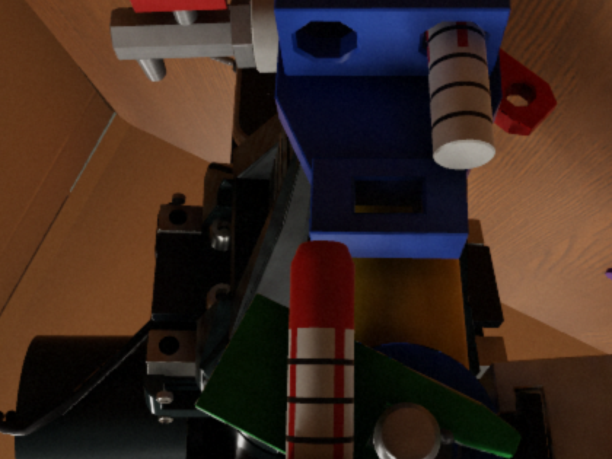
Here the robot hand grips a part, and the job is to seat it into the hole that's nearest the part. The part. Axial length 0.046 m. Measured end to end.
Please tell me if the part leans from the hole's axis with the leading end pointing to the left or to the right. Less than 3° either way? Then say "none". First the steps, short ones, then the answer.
Leading end at (323, 244)
20 mm back along its center line: (320, 389)
If it were straight, that would be at (320, 387)
The difference has a component of 0.0 px to the right
At about 7.49 px/mm, that's 0.0 / 7.49 = 0.0 mm
Its rear end leans asin(0.0 / 20) = 0° that way
Answer: none

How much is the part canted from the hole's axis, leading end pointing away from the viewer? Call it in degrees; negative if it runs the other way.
-10

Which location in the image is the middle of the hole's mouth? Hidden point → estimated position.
(326, 42)

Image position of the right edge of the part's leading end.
(350, 244)

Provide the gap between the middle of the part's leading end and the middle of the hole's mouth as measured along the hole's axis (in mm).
34.1 mm

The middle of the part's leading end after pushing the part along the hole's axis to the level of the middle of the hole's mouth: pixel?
(326, 42)
